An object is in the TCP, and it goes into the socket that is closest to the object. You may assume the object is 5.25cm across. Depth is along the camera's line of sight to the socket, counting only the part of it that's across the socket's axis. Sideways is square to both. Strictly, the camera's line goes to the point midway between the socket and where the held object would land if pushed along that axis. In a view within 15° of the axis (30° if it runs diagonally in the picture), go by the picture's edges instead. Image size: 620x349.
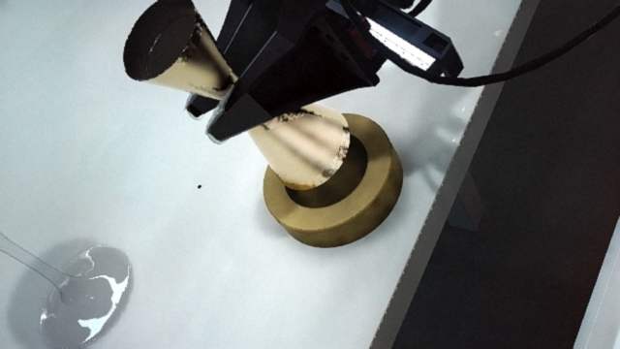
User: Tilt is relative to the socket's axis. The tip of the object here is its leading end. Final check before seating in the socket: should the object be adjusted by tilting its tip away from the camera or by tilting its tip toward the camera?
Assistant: It should be adjusted by tilting its tip 4° toward the camera.

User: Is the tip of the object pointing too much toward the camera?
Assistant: No

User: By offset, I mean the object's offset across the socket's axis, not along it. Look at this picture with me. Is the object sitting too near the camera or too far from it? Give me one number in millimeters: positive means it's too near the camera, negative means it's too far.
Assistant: -6 mm

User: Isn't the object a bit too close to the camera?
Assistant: No

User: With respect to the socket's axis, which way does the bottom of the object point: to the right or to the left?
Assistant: right

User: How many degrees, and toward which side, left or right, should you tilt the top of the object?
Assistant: 12 degrees, right
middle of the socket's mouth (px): (324, 168)
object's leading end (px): (310, 147)
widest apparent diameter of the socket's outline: 91 px
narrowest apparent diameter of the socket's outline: 67 px
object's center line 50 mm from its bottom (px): (258, 109)
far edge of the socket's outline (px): (306, 142)
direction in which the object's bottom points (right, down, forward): [0.54, 0.36, 0.76]
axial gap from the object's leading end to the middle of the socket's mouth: 1.5 cm
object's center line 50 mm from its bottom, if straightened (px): (271, 93)
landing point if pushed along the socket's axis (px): (320, 162)
